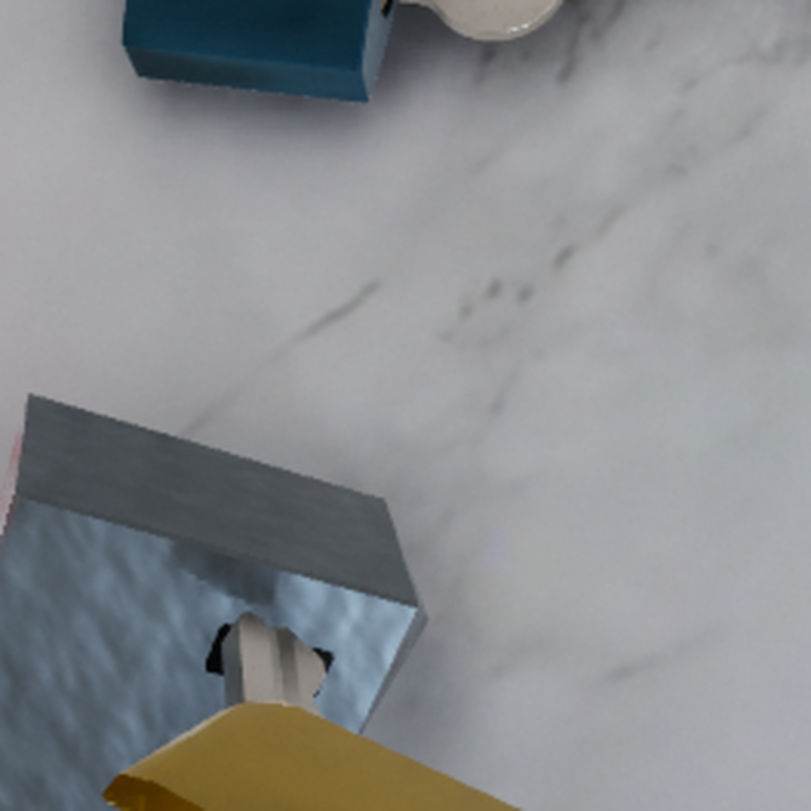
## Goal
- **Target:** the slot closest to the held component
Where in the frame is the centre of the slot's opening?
[269, 661]

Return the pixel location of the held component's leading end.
[264, 628]

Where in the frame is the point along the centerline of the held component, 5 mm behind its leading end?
[270, 676]

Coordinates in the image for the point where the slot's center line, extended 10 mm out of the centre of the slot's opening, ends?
[283, 760]

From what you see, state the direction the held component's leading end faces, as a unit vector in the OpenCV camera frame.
[-0.08, -0.55, 0.83]

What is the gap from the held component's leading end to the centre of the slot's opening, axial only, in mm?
2.0

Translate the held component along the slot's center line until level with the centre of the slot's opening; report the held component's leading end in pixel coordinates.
[262, 610]

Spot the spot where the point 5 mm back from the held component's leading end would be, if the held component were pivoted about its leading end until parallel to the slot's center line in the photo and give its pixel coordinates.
[271, 675]

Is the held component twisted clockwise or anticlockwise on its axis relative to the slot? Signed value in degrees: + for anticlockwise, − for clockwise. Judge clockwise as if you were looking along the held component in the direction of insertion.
-7

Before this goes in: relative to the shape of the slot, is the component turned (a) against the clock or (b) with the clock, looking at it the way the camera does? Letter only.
b

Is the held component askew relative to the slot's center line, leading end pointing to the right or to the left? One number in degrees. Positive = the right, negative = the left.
1

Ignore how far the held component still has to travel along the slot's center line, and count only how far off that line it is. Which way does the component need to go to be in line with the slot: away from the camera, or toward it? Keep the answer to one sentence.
It needs to go away from the camera.

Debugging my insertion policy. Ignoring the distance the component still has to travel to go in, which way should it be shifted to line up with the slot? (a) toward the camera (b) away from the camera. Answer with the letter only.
b
